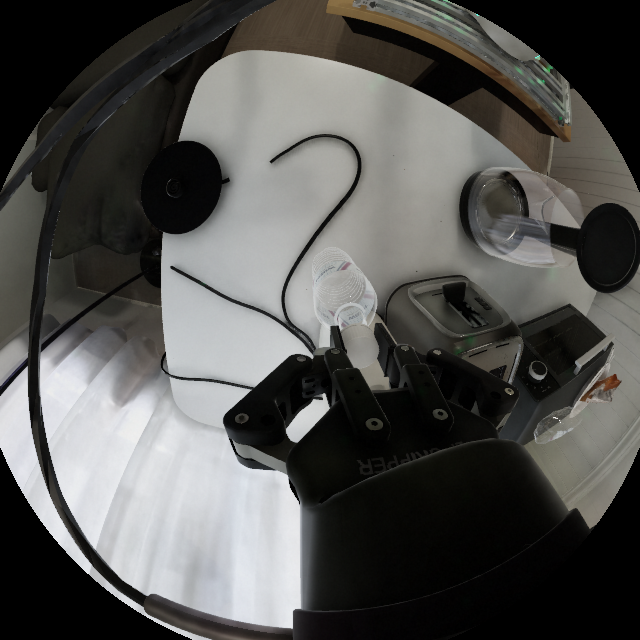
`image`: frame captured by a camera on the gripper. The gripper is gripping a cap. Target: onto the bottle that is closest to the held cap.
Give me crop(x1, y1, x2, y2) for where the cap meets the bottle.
crop(300, 280, 400, 380)
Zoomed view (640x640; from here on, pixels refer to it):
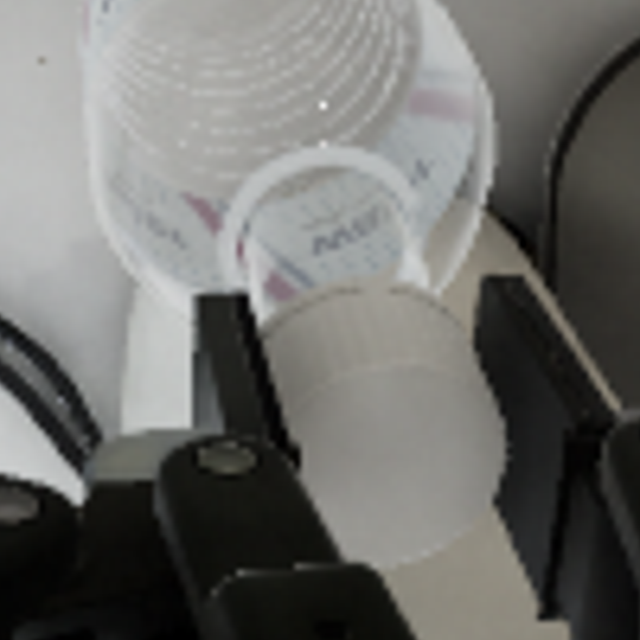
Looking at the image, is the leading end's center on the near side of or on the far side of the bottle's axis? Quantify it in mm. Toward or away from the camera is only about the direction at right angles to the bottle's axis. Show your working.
Leading end at (356, 381), bottle at (344, 305)
Gap along the axis ≈ 19.2 mm
Pushed straight on, it lands at (329, 299)
Its miss has a component of 11.1 px to the near side
Scale that way ≈ 6.78 px/mm
Offset = 11.1 / 6.78 = 1.6 mm
Final answer: Near side, 1.6 mm
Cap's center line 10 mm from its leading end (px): (372, 430)
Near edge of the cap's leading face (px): (322, 283)
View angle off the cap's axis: 34 deg
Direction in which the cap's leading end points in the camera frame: [-0.05, -0.46, 0.89]
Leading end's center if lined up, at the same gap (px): (373, 388)
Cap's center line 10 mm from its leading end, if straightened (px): (371, 430)
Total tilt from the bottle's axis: 1 deg
